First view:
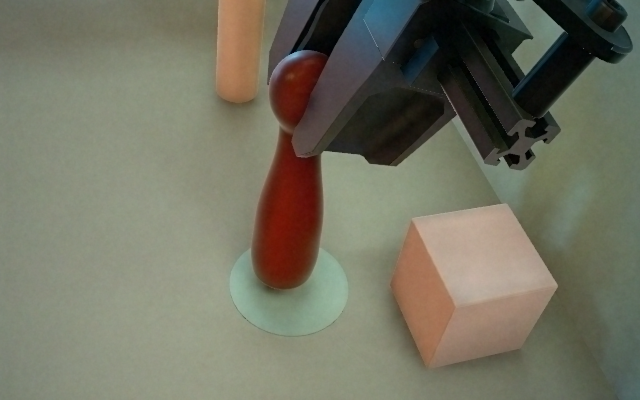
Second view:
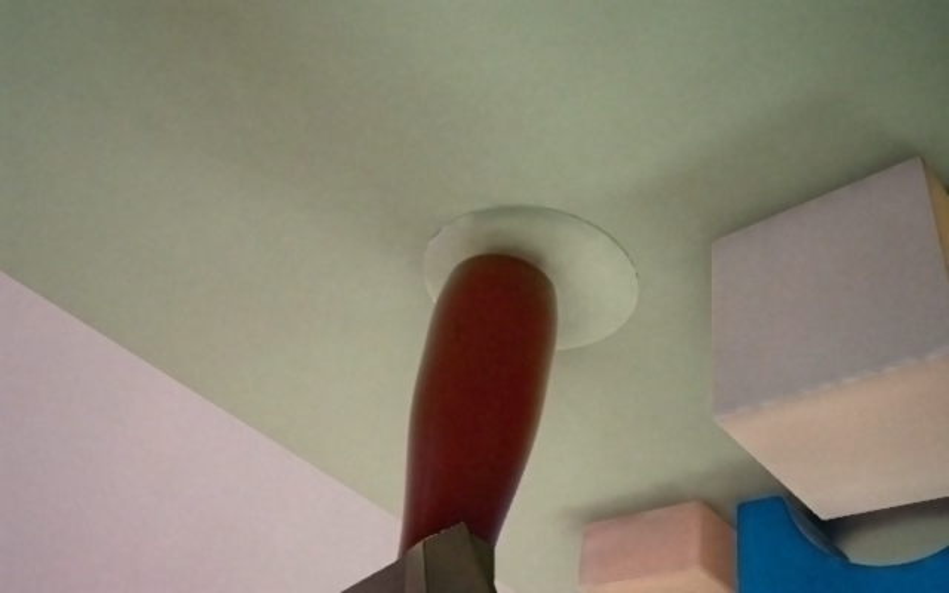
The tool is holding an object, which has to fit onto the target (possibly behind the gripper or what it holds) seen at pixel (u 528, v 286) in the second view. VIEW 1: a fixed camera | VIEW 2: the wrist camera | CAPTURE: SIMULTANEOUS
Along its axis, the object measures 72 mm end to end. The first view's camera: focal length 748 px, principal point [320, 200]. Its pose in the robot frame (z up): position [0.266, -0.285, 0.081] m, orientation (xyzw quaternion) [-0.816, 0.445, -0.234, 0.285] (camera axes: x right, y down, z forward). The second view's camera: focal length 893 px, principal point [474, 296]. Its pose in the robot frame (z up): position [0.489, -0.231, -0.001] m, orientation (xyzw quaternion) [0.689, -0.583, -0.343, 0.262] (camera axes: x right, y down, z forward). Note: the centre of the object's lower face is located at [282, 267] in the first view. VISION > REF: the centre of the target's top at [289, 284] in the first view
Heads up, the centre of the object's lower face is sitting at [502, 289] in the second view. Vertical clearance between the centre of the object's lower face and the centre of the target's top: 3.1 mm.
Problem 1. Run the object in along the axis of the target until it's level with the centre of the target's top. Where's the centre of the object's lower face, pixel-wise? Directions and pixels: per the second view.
[505, 274]
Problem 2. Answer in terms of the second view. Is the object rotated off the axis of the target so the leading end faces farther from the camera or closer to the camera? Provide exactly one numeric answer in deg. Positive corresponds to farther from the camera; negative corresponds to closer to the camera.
1
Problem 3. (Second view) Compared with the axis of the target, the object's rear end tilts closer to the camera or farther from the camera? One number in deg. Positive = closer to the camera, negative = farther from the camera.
1
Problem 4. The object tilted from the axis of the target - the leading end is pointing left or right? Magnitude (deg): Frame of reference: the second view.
1 degree right
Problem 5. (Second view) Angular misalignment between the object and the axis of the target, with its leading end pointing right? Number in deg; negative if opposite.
1
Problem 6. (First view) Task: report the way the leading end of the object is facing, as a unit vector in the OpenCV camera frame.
[-0.13, 0.70, 0.71]
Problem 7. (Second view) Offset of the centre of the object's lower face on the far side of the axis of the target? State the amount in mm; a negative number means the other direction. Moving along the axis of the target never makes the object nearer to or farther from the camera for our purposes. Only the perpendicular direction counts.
-1.8
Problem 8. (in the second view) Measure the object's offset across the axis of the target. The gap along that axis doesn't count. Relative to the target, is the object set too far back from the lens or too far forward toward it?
Too far forward toward the lens, 1.8 mm.
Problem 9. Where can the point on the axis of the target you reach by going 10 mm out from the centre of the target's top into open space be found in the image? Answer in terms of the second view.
[519, 336]
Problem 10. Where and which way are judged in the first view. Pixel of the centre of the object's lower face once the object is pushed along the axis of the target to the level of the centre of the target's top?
[281, 273]
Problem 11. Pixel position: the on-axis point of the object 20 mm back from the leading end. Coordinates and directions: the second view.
[479, 395]
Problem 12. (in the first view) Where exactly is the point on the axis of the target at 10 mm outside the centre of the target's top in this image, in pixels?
[293, 262]
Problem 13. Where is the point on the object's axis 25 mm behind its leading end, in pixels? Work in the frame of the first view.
[290, 206]
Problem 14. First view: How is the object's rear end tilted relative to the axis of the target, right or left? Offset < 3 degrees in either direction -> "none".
none
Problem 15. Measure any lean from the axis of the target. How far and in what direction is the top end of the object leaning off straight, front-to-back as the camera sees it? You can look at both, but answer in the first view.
2° away from the camera
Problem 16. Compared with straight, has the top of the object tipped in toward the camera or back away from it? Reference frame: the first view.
It has tipped 2 degrees back away from the camera.
